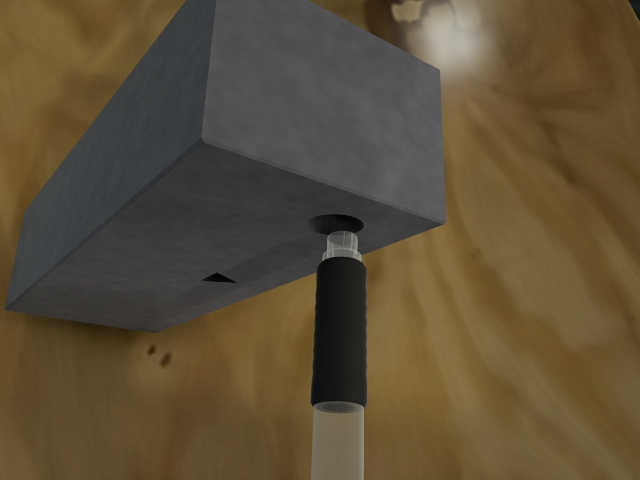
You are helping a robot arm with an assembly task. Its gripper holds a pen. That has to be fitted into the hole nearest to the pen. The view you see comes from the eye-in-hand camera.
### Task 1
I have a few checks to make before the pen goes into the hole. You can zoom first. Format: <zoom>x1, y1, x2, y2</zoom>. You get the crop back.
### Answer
<zoom>210, 160, 440, 390</zoom>
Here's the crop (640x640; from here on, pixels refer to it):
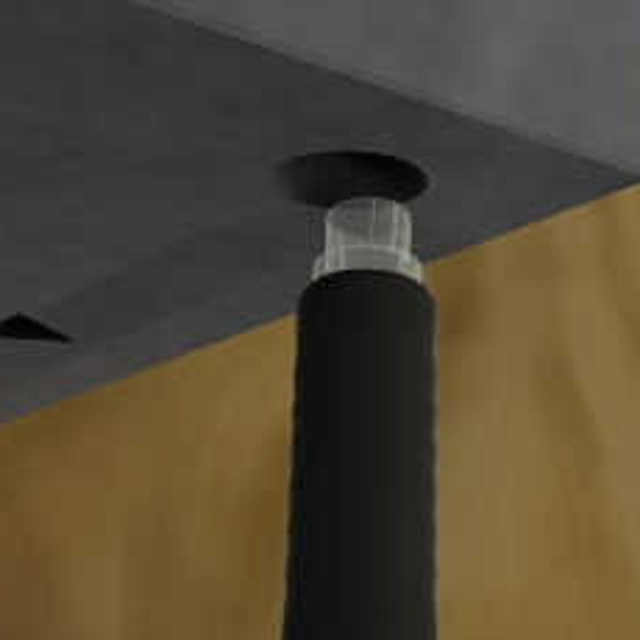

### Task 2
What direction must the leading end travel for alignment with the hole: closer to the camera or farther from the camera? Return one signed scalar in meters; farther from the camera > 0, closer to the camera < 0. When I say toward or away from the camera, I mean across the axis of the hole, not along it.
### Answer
-0.0003

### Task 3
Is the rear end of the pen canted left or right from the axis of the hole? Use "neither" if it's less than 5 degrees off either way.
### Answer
neither

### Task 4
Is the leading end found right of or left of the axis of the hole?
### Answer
right

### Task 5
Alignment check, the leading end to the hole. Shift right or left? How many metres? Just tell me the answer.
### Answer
left, 0.0017 m

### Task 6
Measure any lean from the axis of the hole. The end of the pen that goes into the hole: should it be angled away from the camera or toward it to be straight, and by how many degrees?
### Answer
Toward the camera, 8°

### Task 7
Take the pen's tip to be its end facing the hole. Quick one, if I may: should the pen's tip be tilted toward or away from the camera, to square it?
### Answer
Toward

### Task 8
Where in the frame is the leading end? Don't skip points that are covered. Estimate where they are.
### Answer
(368, 217)

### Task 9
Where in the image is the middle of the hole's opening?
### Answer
(348, 181)

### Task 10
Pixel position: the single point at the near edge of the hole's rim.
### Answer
(348, 150)

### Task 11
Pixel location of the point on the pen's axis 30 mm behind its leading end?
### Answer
(360, 589)

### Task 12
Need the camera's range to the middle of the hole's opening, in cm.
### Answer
13.8 cm

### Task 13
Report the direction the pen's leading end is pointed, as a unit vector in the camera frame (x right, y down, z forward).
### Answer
[0.04, -0.88, 0.47]

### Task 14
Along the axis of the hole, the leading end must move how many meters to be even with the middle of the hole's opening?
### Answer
0.0029 m

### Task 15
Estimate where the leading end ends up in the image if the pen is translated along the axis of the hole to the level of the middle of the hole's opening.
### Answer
(369, 183)

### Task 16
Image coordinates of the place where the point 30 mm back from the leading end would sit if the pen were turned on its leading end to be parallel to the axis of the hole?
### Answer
(360, 602)
